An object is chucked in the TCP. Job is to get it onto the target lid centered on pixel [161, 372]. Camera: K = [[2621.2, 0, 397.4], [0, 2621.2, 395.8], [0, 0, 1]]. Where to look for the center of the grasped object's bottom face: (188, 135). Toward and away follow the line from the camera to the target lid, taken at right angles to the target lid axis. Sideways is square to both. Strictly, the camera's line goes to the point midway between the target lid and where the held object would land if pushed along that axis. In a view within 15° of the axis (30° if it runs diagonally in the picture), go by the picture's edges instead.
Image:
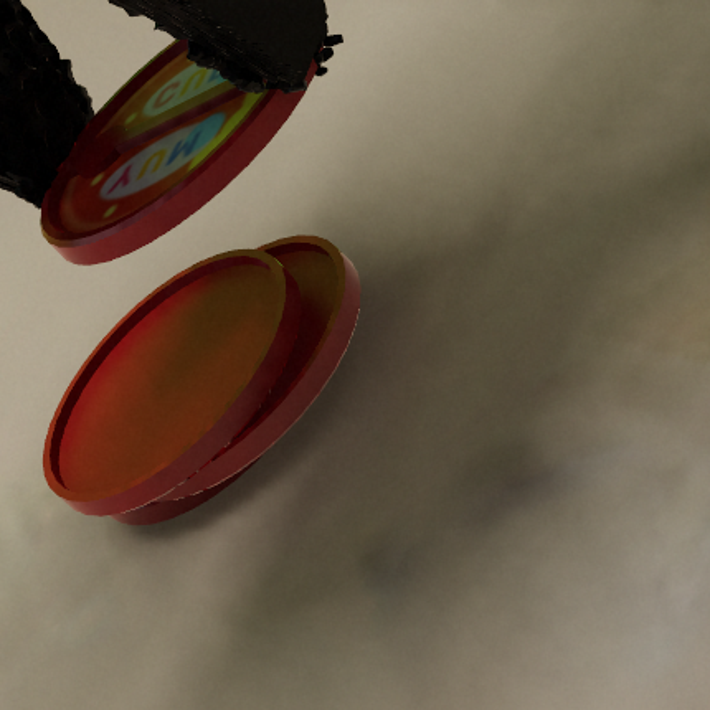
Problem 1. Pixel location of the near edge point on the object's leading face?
(238, 175)
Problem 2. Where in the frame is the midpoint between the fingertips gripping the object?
(193, 119)
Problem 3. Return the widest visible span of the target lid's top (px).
322
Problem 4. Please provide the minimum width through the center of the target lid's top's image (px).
140
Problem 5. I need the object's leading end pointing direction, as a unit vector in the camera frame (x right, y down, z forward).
[0.61, 0.65, 0.45]
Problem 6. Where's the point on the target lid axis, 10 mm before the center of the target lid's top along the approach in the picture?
(118, 332)
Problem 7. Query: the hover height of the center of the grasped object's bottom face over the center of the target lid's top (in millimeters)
32.5
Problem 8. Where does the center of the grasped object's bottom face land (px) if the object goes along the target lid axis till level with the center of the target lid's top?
(331, 279)
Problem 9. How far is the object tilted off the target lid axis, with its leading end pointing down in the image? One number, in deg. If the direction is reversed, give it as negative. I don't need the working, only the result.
+2
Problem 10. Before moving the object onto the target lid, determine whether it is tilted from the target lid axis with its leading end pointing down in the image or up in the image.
Down
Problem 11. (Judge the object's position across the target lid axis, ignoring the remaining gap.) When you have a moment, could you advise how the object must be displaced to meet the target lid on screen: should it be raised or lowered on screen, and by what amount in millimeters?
Lowered, 28.1 mm
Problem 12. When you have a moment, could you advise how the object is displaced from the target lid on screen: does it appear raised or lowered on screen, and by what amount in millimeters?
Raised, 28.1 mm
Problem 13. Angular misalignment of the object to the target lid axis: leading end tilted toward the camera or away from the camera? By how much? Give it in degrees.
3 degrees toward
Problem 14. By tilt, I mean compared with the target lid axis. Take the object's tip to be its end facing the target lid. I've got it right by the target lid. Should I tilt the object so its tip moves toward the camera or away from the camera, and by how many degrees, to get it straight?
Tip away from the camera, 3°
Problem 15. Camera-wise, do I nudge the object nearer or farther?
farther
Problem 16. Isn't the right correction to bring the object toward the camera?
No
